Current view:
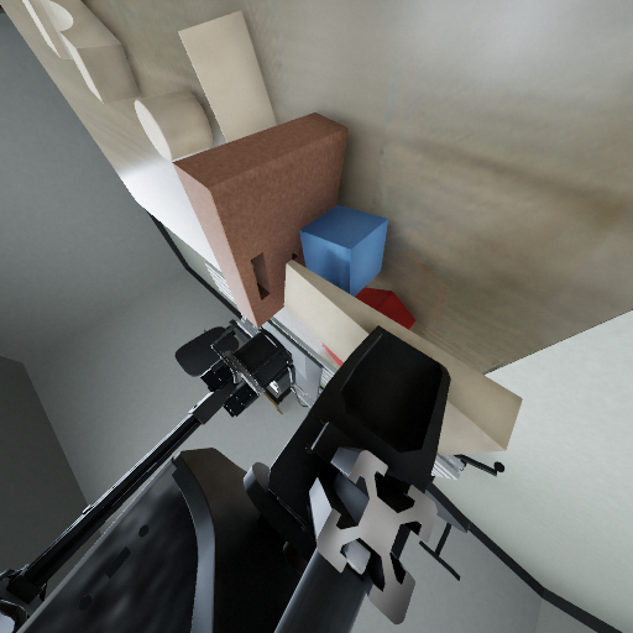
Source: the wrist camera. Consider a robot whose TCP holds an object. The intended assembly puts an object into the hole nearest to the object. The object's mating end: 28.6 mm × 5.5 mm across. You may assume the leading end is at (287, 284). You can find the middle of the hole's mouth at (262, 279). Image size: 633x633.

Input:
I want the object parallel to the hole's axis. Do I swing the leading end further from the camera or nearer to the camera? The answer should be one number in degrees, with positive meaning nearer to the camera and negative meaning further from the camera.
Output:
-1

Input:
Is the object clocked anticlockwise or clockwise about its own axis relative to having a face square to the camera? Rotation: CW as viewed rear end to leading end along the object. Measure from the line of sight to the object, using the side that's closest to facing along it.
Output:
clockwise

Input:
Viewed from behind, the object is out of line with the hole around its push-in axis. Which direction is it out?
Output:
Clockwise

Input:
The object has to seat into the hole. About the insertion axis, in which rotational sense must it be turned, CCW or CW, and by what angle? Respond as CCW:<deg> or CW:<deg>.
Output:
CCW:7

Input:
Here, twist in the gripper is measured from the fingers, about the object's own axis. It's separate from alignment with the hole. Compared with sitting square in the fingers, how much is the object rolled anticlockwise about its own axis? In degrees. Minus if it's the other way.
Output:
-8

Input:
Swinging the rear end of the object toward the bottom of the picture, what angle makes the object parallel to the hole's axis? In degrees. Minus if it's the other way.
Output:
1

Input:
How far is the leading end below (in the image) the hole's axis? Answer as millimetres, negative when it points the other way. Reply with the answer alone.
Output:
-5

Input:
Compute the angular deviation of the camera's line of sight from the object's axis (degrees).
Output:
63

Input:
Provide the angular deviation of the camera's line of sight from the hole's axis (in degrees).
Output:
57

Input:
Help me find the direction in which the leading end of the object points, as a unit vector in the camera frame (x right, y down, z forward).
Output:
[-0.76, -0.60, 0.27]

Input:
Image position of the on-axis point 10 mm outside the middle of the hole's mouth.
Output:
(276, 291)

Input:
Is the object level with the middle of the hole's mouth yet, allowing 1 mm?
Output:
no

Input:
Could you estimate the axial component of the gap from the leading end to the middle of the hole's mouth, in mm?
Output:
11

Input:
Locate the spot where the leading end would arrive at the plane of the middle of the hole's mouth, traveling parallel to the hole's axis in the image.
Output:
(270, 271)

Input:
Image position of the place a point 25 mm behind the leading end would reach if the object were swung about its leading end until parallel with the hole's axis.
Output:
(328, 317)
